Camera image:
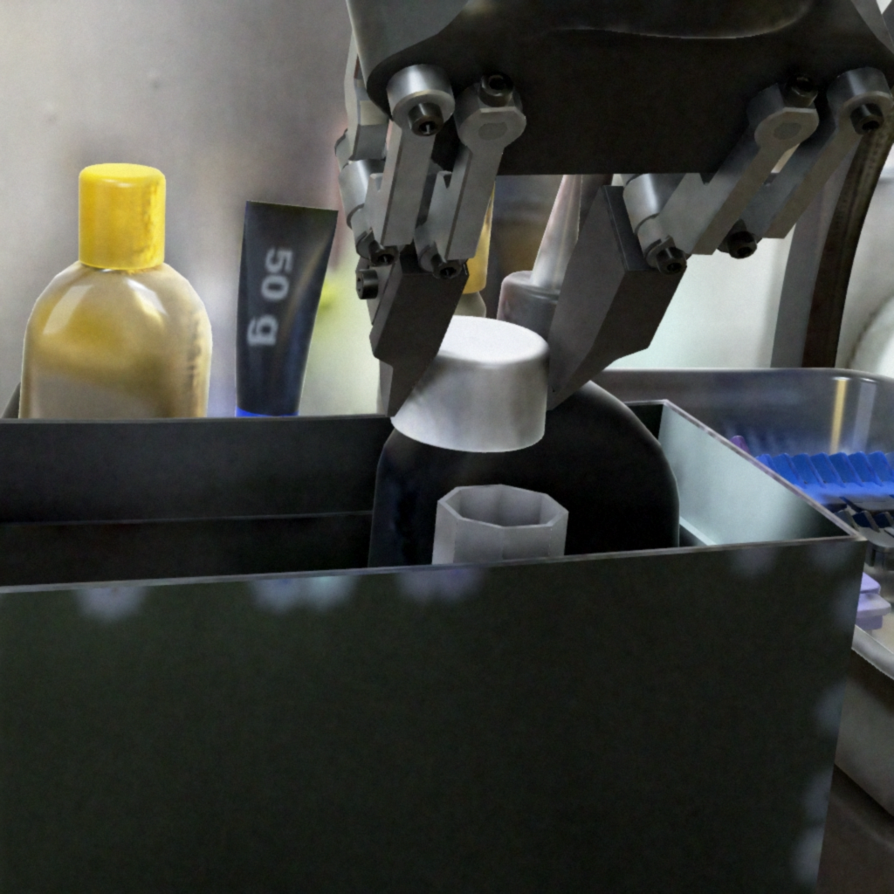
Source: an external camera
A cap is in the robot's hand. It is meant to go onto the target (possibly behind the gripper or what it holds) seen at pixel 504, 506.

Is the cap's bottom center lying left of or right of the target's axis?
left

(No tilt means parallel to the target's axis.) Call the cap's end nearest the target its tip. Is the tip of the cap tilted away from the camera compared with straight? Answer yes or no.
yes

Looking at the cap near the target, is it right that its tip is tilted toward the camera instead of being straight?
No
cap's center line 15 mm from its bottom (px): (473, 356)
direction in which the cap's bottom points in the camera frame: [-0.08, 0.93, 0.35]
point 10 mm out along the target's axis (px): (508, 461)
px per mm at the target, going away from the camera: 1.6
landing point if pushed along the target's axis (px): (460, 503)
